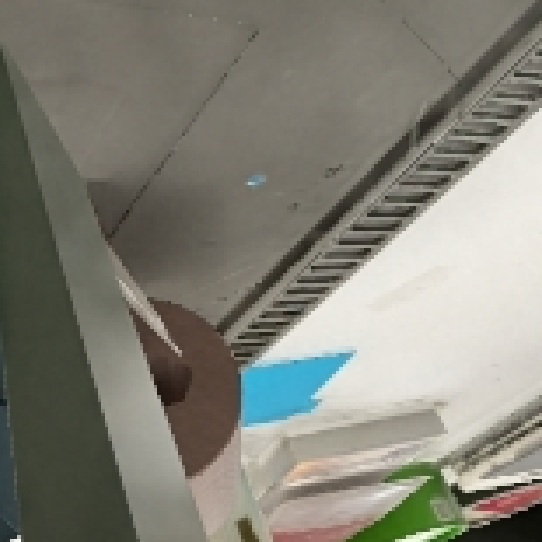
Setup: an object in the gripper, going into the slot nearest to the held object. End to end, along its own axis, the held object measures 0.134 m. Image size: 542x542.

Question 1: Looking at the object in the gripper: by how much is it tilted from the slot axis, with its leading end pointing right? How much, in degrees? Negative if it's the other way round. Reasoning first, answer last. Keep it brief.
Leading end at (129, 367)
10 mm back along its center line: (112, 342)
If it were straight, that would be at (123, 345)
The difference has a component of 10.0 px left
At about 5.85 px/mm, that's 10.0 / 5.85 = 1.7 mm
Its back end leans asin(1.7 / 10) = 10° that way, so its leading end points right
=> 10

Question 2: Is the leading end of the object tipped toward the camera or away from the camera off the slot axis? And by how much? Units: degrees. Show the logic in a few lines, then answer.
Leading end at (129, 367)
10 mm back along its center line: (112, 342)
If it were straight, that would be at (123, 345)
The difference has a component of 5.7 px away from the camera
At about 5.34 px/mm, that's 5.7 / 5.34 = 1.1 mm
Its back end leans asin(1.1 / 10) = 6° that way, so its leading end points toward the camera
=> Toward, 6 degrees

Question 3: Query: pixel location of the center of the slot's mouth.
(135, 389)

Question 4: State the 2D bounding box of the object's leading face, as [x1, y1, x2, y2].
[79, 350, 180, 383]

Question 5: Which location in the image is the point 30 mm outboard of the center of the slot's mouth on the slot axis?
(118, 324)

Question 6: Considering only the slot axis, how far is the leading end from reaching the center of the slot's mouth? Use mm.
10.4 mm

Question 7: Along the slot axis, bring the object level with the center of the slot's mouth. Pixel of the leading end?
(134, 387)

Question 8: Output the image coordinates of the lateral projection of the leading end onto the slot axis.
(130, 369)
